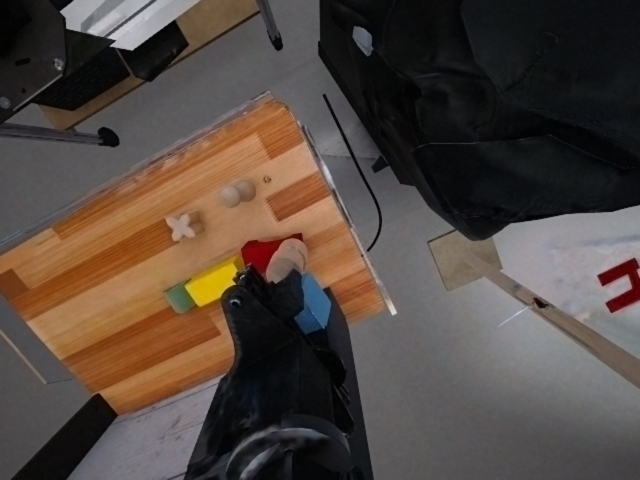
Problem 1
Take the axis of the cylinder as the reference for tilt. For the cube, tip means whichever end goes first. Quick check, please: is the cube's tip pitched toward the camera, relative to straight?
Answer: Yes

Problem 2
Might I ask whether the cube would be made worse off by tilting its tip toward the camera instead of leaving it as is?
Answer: Yes

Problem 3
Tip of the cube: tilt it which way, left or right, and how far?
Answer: 6.7° to the left

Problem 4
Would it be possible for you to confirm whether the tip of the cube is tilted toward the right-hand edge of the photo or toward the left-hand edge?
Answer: It is tilted toward the right-hand edge.

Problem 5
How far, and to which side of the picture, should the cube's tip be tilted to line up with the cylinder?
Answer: 6.7° to the left

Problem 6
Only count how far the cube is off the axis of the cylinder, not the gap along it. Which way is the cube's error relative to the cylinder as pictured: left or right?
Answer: Right
